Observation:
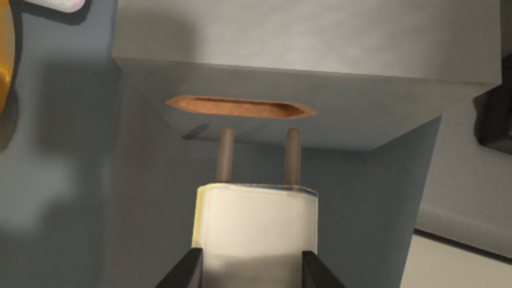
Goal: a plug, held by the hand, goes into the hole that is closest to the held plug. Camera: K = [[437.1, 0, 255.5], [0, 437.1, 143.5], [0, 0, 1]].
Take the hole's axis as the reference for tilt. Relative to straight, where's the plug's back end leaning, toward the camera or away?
It's leaning toward the camera.

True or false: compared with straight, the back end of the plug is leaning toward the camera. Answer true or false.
true

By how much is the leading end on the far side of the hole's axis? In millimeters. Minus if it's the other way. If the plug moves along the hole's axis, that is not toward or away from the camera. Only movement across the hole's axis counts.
-1
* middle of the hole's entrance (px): [241, 108]
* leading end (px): [260, 128]
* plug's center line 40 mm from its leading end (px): [252, 266]
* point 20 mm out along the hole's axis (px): [236, 174]
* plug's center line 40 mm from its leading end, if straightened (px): [251, 266]
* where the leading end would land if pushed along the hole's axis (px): [261, 108]
